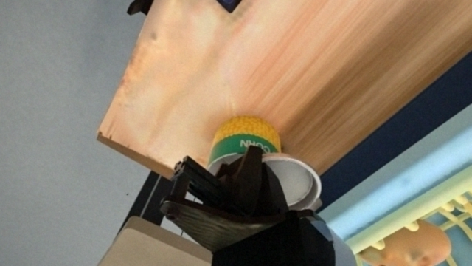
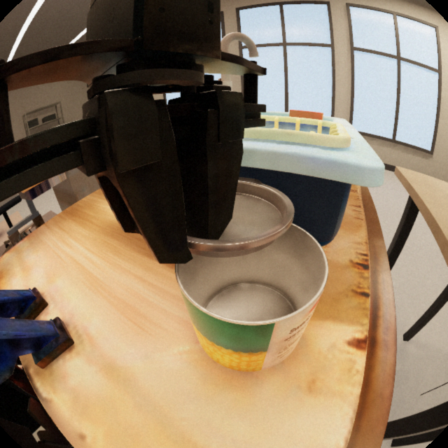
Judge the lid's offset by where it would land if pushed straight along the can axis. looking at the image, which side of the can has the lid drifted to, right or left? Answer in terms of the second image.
left
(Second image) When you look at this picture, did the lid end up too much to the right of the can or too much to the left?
left
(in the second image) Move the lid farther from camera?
No
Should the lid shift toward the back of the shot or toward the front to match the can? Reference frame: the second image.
Toward the front
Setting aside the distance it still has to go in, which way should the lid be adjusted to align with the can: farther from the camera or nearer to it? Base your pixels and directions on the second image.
Nearer
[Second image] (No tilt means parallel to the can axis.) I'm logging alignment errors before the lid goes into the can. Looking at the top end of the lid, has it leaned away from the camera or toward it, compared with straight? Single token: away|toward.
away
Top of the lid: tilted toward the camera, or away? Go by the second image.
Away
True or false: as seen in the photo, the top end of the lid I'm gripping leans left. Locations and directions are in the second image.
False
